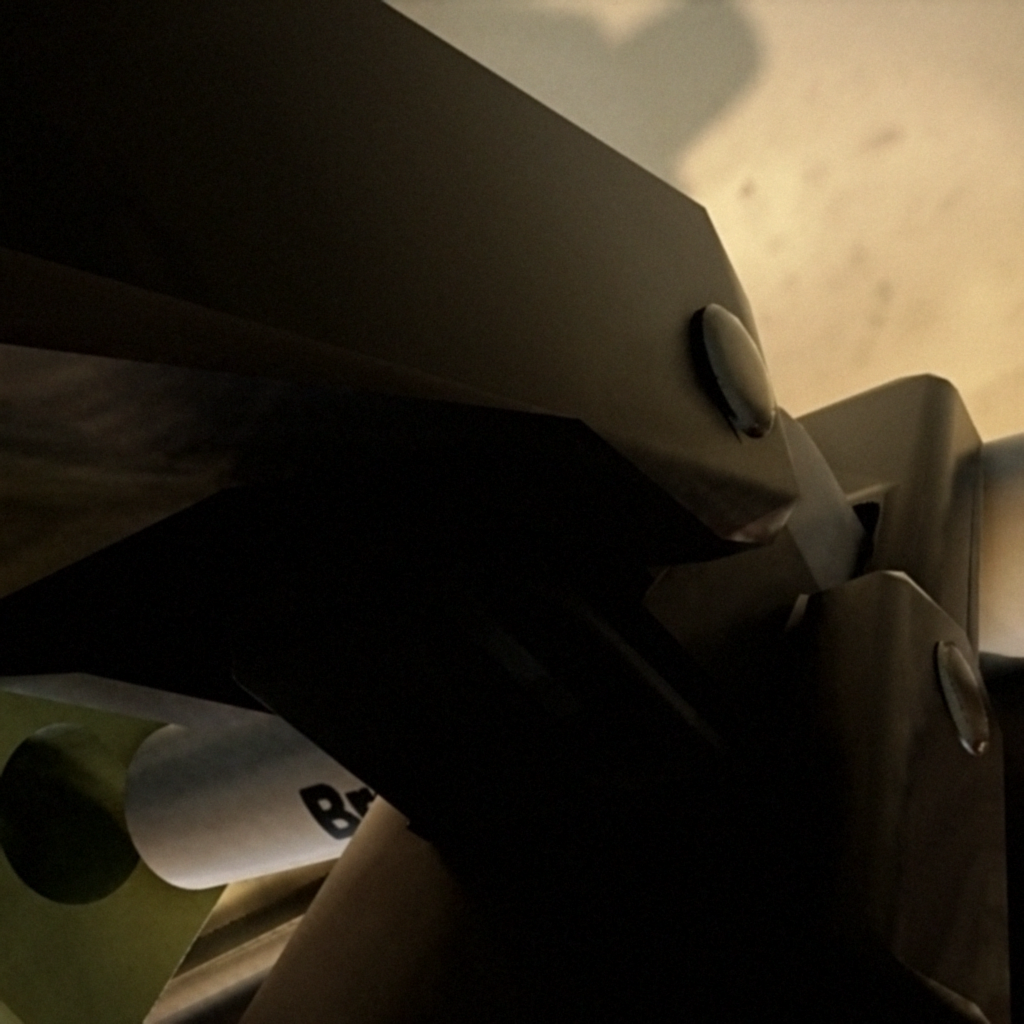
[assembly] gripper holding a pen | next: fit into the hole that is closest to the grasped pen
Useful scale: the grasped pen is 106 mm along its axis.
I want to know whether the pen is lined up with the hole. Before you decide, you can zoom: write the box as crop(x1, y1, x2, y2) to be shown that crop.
crop(0, 544, 480, 1024)
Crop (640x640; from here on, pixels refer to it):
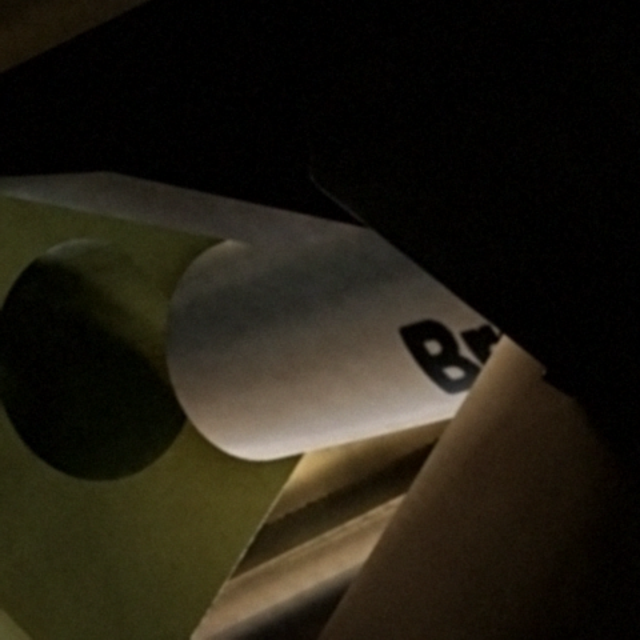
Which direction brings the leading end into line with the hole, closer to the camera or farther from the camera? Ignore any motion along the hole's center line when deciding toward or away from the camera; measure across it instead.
closer
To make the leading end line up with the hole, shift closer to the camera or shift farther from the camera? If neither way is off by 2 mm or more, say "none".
closer
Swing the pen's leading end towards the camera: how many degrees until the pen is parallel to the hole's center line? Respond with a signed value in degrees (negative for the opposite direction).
1
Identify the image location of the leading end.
[255, 347]
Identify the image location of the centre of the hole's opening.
[101, 357]
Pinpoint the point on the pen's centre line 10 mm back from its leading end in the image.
[341, 321]
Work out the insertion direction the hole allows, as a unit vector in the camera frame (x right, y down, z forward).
[-0.81, 0.32, 0.48]
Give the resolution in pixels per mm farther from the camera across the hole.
10.6
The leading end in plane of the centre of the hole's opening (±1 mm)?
no
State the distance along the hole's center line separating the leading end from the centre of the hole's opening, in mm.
8.3
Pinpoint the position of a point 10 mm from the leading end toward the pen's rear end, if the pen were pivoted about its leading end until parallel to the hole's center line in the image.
[343, 321]
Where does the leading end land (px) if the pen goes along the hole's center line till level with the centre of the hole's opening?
[187, 367]
